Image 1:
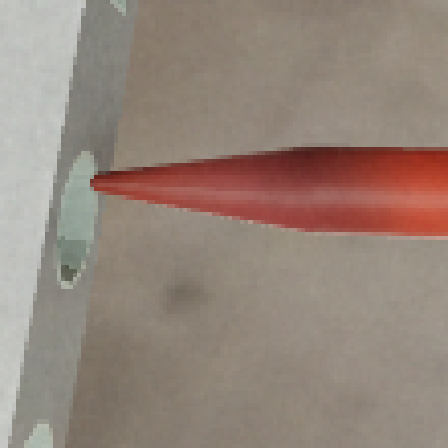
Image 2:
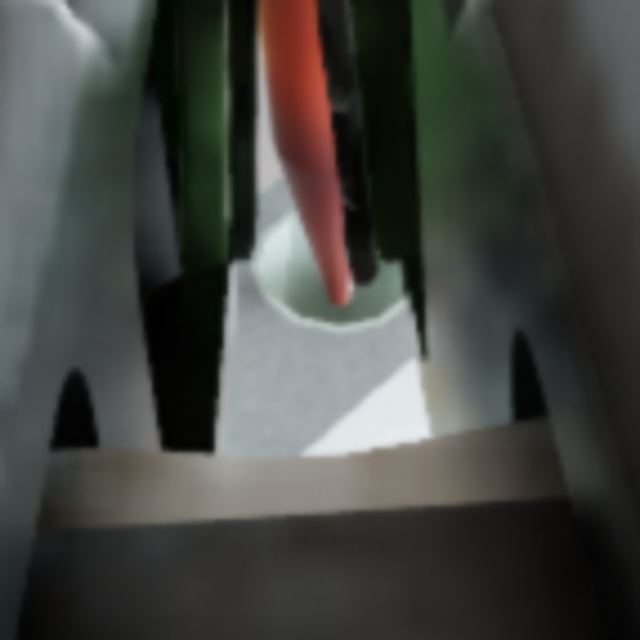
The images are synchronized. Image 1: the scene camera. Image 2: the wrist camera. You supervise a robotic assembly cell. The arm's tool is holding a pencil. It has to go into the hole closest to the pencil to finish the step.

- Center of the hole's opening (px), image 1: (77, 220)
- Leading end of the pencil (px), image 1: (88, 182)
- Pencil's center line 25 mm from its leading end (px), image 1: (416, 192)
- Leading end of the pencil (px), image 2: (339, 301)
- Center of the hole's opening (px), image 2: (334, 267)
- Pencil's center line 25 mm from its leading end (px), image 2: (317, 53)
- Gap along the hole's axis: 1.2 mm
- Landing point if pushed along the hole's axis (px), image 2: (338, 312)
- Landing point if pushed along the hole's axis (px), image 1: (74, 180)

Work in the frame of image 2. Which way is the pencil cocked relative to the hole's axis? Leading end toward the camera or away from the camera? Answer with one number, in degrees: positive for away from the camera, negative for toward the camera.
4

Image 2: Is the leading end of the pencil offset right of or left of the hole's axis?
Right

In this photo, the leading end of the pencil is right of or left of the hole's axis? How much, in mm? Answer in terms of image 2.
Right, 0.7 mm

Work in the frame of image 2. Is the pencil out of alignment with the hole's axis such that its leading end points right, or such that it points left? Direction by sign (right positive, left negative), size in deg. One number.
8

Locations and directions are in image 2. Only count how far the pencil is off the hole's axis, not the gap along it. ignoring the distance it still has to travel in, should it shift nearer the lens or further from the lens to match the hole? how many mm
further from the lens, 4.3 mm

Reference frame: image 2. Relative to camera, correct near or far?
Far
